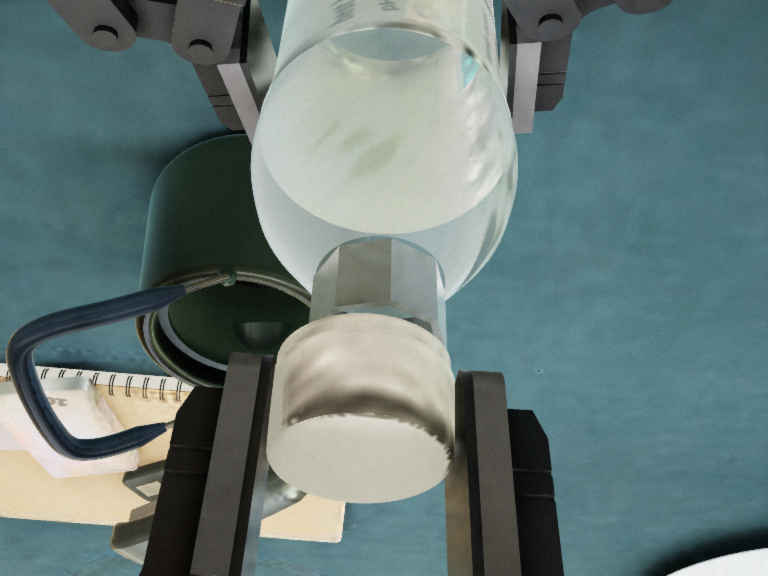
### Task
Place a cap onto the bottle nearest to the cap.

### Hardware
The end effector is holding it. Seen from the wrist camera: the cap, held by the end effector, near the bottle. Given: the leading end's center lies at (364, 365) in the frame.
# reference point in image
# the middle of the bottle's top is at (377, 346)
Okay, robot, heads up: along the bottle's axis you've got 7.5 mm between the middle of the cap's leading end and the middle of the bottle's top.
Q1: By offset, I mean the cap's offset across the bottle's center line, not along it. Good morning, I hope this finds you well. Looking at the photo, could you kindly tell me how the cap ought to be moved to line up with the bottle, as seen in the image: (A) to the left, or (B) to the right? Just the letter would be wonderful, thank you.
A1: B
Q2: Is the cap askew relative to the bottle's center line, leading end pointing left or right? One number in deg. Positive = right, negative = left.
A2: 0
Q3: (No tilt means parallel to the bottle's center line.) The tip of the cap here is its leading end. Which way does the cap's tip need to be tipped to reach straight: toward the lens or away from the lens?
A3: Away from the lens, by 3°.
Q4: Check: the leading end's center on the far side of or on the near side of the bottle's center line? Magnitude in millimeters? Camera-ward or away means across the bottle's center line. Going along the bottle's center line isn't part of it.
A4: near side, 4.0 mm
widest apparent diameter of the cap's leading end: 174 px
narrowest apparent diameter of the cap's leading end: 99 px
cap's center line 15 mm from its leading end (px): (360, 442)
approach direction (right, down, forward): [0.03, -0.74, 0.68]
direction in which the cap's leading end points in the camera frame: [0.02, -0.77, 0.64]
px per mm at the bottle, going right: 5.5
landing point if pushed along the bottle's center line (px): (365, 331)
